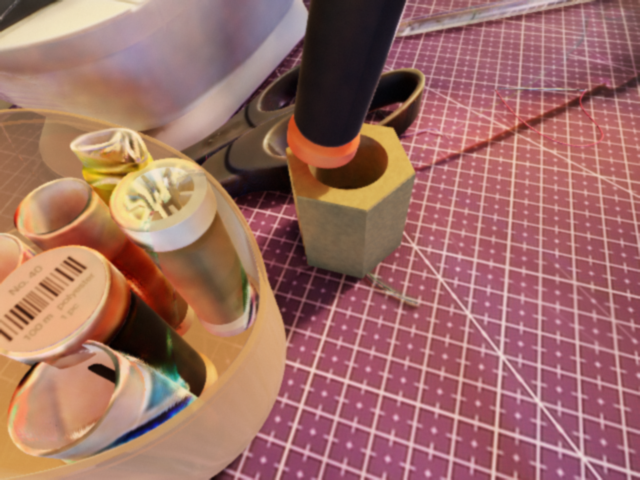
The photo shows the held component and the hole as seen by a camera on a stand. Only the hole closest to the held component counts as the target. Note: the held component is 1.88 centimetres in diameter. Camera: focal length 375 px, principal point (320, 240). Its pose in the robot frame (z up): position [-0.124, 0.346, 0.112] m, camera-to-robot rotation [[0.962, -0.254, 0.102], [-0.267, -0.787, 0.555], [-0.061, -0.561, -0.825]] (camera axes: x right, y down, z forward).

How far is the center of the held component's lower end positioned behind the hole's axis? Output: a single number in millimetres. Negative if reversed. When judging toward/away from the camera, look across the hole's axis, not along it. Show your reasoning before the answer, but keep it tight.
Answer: Bottom at (322, 141), hole at (347, 159)
Gap along the axis ≈ 6.7 mm
Pushed straight in, it lands at (323, 160)
Its miss has a component of 0.4 px away from the viewer
Scale that way ≈ 2.53 px/mm
Offset = 0.4 / 2.53 = 0.2 mm
=> 0.2
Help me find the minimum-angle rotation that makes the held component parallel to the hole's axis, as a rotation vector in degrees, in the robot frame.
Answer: [-7, -13, 0]
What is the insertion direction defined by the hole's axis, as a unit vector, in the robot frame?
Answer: [0.00, 0.00, -1.00]
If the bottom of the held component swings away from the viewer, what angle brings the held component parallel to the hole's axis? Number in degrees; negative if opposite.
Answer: -3
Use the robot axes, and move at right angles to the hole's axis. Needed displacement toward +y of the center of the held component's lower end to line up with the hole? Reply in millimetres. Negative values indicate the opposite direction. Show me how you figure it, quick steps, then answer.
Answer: Move to the right ≈ 6.8 mm, along [0.96, -0.27, 0.00]
Move away from the viewer ≈ -0.2 mm, along [0.27, 0.96, 0.00]
y: 6.8 × -0.27 + -0.2 × 0.96 = -2.0 mm
=> -2.0
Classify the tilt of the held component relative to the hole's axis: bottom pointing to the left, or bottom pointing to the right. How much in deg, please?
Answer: Left, 14 degrees
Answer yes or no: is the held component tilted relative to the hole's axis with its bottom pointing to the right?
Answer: No
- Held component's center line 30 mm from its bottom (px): (350, 31)
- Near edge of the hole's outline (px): (349, 189)
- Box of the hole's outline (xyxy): [308, 133, 388, 189]
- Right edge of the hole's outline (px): (388, 157)
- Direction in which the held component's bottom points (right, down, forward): [-0.18, 0.51, 0.84]
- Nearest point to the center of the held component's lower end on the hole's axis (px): (347, 140)
